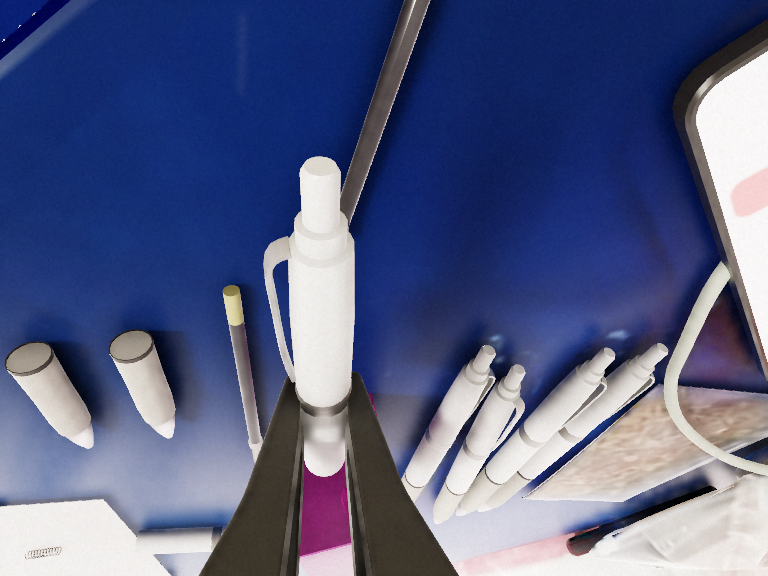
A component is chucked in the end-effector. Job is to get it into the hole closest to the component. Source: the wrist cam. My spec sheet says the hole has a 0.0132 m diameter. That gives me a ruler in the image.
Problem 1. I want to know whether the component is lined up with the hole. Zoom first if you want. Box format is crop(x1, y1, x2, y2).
crop(260, 380, 450, 570)
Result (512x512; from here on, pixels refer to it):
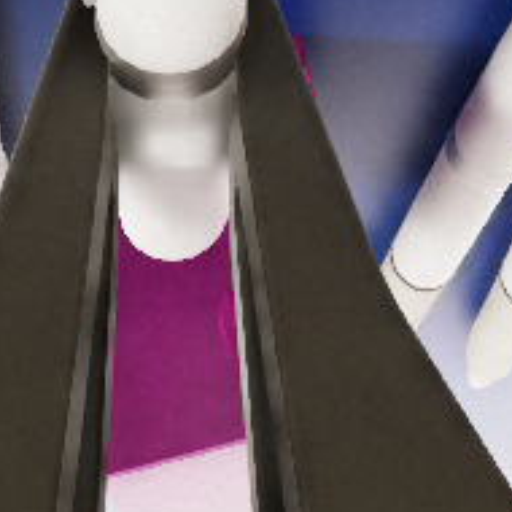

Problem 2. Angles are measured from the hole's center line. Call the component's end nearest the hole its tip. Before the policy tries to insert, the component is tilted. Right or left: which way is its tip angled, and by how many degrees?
Left, 5 degrees

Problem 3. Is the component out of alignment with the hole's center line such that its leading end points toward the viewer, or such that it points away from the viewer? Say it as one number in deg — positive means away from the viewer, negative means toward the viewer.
6

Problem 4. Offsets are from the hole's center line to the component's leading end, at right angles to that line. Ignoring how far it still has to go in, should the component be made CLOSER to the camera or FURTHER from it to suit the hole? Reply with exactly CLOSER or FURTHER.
CLOSER

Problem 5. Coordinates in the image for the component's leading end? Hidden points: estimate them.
[174, 204]

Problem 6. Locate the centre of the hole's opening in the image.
[274, 313]

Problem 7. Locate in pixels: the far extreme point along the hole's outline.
[260, 260]

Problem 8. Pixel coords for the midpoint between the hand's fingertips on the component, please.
[171, 10]

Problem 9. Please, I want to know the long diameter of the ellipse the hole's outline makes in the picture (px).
115 px

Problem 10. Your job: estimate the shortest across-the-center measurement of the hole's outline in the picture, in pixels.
108 px

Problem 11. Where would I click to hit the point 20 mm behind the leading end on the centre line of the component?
[172, 123]

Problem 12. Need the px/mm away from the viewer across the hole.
8.5

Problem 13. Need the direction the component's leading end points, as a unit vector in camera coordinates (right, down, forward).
[-0.08, 0.65, 0.76]

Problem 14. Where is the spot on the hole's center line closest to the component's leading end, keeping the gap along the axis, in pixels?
[256, 213]
